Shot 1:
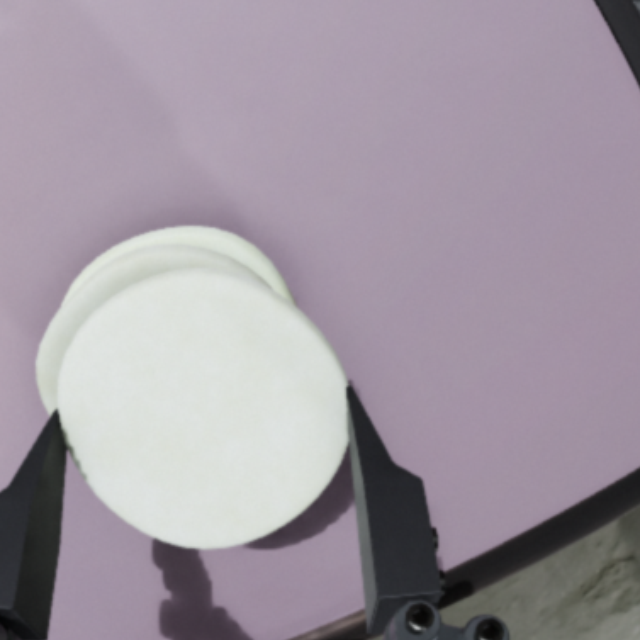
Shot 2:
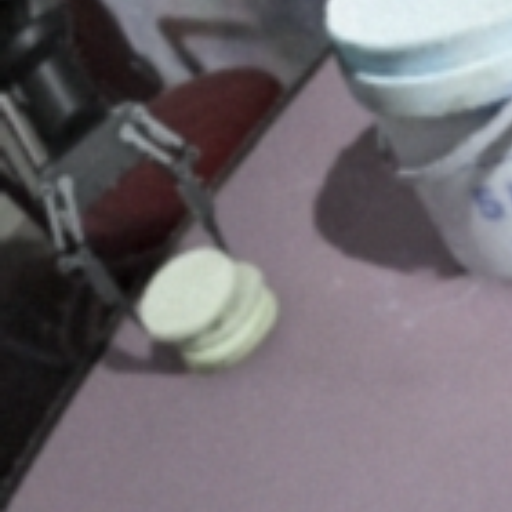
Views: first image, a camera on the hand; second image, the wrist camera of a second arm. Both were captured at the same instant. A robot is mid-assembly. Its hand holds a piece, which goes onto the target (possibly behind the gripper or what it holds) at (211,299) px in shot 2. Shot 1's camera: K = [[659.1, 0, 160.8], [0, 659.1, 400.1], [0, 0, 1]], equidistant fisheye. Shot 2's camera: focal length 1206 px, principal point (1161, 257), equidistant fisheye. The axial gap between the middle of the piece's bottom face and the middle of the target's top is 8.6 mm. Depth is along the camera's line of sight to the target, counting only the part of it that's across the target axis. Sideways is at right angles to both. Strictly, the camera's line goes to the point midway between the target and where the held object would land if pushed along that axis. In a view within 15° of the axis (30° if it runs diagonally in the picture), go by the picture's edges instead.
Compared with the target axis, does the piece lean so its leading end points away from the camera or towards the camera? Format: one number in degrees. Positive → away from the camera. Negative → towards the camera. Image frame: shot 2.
+9
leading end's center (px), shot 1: (203, 409)
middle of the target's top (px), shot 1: (164, 388)
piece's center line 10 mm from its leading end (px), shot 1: (200, 423)
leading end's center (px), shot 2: (191, 298)
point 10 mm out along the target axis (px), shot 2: (204, 287)
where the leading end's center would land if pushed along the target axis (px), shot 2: (197, 308)
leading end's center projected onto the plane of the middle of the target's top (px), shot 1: (206, 394)
